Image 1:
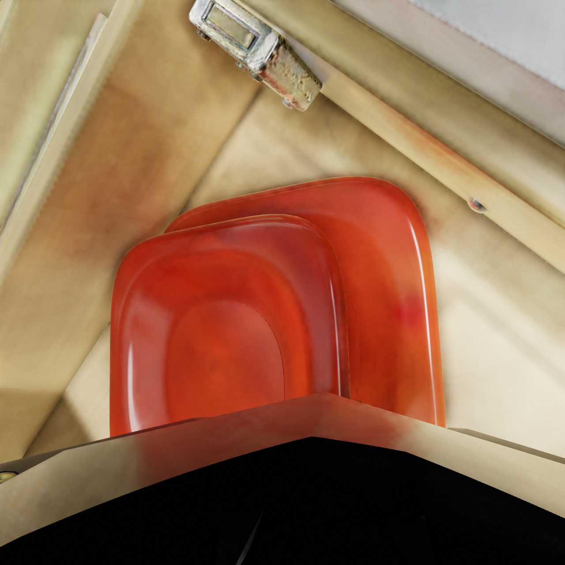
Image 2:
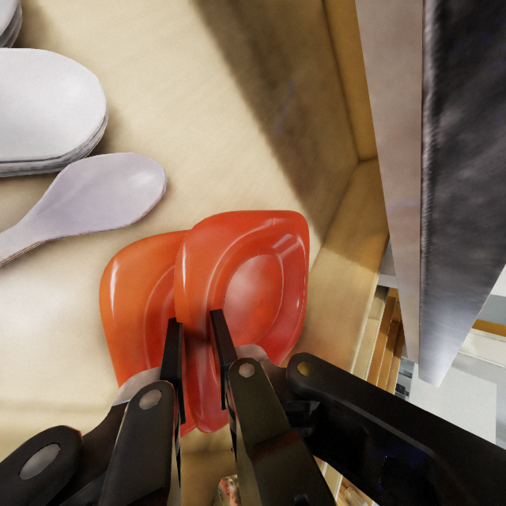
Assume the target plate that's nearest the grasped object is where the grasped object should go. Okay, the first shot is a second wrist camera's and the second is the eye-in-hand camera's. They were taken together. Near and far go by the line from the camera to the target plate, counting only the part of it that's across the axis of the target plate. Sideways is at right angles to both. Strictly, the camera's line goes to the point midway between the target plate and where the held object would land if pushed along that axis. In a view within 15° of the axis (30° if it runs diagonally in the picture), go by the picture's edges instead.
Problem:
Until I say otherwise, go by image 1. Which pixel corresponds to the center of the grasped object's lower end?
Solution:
[221, 378]
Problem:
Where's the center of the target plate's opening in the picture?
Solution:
[269, 346]
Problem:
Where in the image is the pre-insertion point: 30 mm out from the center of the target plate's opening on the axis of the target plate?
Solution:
[234, 357]
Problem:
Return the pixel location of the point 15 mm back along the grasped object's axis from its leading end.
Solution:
[198, 383]
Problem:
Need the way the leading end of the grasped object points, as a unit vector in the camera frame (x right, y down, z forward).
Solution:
[0.57, 0.05, 0.82]
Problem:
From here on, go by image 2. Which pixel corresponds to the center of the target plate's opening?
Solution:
[230, 318]
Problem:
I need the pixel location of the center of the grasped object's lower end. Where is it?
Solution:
[257, 298]
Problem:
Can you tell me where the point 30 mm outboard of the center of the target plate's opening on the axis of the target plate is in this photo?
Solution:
[254, 333]
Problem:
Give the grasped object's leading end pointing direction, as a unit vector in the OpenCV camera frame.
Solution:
[-0.76, -0.13, 0.64]
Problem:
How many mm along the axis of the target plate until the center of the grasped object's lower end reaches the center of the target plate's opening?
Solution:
11.9 mm
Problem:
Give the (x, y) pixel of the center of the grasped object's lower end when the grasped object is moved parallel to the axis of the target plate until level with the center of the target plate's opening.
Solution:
[248, 294]
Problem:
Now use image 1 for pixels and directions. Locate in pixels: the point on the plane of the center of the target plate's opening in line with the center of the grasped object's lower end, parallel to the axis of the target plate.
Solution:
[234, 373]
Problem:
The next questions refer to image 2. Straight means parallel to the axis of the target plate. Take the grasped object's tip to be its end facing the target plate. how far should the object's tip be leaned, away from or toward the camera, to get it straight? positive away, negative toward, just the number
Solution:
+7°
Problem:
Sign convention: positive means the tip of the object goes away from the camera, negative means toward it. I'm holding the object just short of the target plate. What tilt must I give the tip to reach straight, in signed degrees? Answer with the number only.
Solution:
7
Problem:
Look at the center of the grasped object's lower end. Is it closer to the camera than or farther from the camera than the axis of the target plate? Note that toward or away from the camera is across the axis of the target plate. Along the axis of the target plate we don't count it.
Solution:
farther
